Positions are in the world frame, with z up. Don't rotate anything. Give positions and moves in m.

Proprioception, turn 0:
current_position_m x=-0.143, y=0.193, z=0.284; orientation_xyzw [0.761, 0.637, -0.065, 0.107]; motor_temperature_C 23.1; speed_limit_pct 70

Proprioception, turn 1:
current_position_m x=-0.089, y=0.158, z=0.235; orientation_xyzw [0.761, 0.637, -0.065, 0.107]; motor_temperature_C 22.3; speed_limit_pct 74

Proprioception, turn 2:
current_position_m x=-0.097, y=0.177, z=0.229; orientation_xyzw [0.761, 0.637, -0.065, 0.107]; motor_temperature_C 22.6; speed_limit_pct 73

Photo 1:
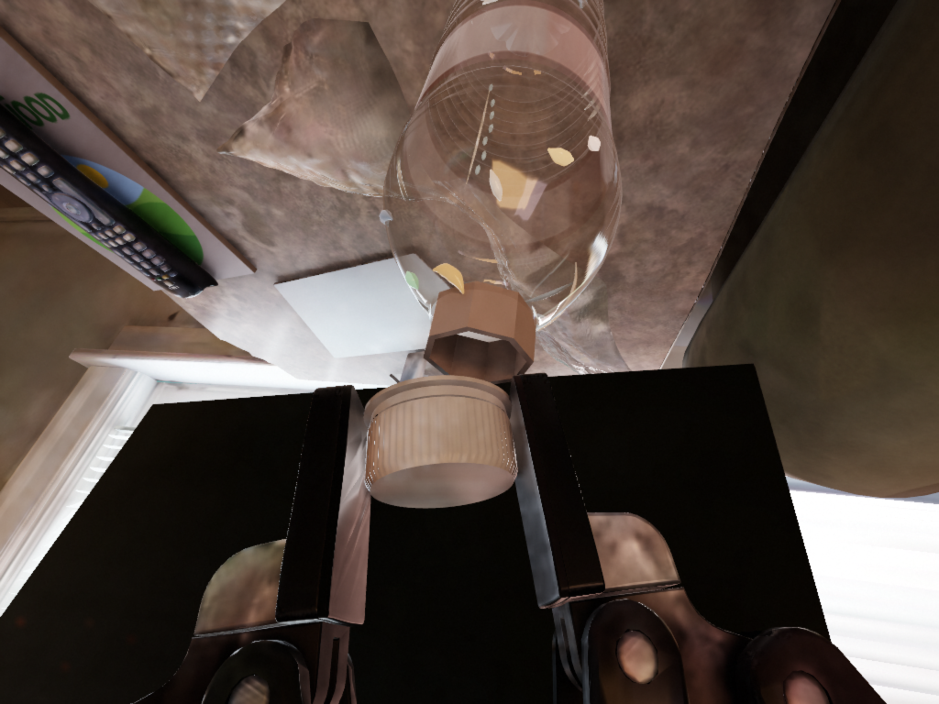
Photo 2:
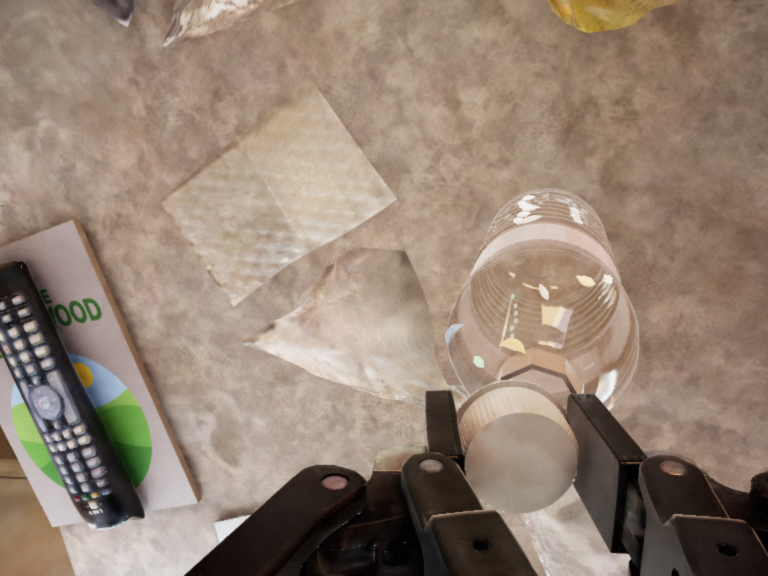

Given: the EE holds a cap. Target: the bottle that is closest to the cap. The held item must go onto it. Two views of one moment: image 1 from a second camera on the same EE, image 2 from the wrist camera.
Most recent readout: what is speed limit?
73%
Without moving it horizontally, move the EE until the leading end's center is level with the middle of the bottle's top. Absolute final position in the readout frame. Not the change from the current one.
x=-0.097, y=0.177, z=0.217
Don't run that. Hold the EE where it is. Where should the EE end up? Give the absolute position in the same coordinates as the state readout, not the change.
x=-0.097, y=0.177, z=0.229
